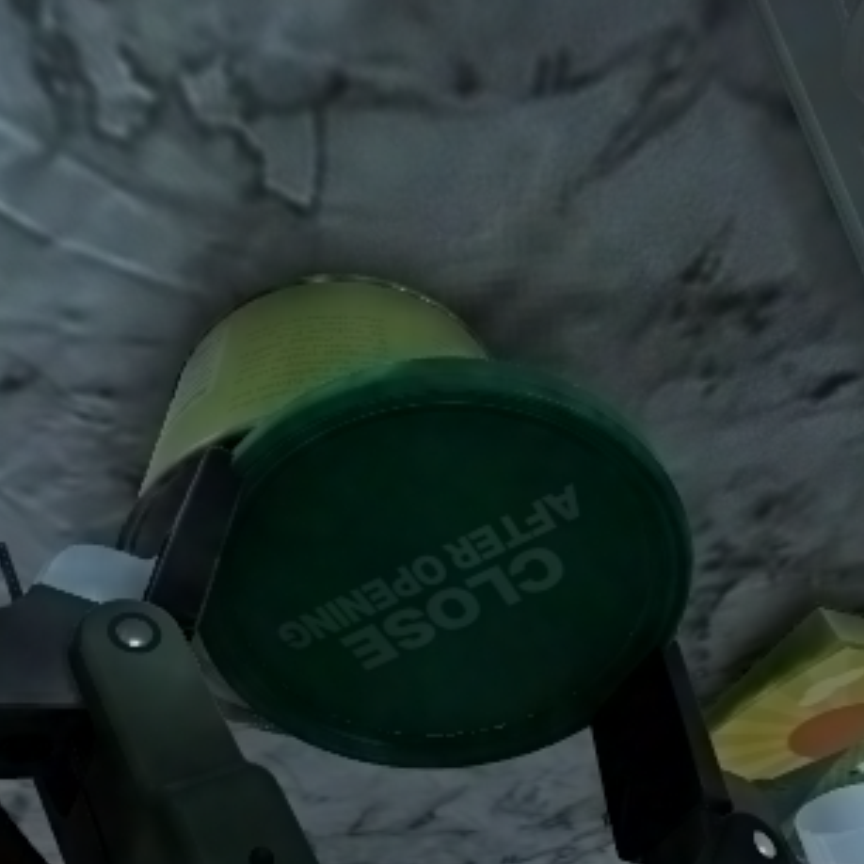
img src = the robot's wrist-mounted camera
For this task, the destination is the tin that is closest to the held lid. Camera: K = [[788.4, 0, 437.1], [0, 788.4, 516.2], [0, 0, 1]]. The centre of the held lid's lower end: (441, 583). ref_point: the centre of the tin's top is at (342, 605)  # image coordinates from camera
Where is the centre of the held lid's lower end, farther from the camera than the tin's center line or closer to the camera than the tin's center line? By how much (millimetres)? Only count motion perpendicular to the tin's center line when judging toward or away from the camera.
Closer, 10 mm

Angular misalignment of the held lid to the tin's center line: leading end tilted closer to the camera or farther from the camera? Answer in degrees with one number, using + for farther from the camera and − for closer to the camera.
+3

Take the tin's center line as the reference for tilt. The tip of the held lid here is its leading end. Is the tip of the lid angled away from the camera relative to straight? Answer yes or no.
yes
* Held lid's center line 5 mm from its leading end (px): (442, 601)
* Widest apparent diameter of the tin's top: 448 px
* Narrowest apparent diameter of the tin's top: 324 px
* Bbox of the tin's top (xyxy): [112, 414, 560, 739]
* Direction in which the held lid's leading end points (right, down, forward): [-0.04, -0.57, 0.82]
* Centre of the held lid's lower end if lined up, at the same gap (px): (342, 629)
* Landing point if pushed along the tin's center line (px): (437, 559)
